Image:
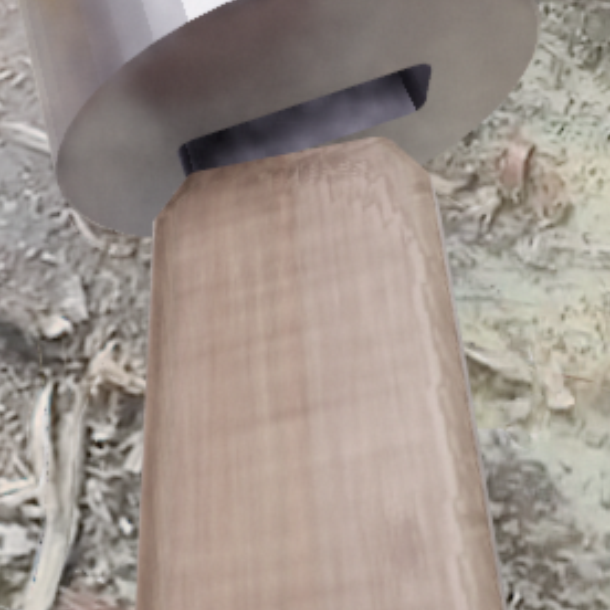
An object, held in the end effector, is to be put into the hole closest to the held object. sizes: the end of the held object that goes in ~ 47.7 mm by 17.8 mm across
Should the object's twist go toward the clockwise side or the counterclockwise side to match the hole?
clockwise
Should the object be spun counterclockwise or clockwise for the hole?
Clockwise
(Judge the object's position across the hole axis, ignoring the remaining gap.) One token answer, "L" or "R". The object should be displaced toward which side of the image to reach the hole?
R
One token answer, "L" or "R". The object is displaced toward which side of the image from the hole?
L
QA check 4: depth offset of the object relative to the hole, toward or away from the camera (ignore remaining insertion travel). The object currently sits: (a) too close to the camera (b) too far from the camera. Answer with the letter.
a
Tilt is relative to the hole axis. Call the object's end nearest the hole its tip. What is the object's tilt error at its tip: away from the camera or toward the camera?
The tip is off by 10° away from the camera.
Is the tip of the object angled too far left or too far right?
Too far right
